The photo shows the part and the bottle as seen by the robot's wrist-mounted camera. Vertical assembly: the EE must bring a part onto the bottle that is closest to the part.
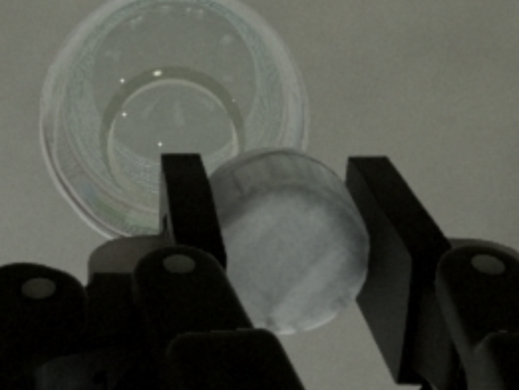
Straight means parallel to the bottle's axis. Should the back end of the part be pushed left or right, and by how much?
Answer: Left, 4°

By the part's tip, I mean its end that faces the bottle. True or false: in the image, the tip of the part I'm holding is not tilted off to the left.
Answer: False

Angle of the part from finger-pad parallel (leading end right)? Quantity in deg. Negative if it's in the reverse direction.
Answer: 0

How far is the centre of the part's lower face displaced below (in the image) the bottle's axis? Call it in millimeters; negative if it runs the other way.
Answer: 11

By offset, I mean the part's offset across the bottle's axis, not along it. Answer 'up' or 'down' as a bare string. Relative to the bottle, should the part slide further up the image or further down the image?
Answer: up

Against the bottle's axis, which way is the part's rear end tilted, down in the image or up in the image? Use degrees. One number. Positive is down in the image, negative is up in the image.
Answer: 15

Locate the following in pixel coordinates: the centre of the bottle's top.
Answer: [172, 139]

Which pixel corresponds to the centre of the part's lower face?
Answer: [272, 221]

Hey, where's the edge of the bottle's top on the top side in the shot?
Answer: [172, 65]

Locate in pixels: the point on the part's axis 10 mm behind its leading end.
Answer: [282, 249]

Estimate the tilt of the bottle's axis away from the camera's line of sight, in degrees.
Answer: 7°

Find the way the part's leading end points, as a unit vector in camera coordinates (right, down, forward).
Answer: [-0.02, -0.33, 0.94]

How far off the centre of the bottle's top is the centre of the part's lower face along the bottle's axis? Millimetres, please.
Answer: Unclear from nearly end-on: probably 19 to 40 mm. A side view would help.

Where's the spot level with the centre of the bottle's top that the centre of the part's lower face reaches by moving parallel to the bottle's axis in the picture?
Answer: [259, 193]
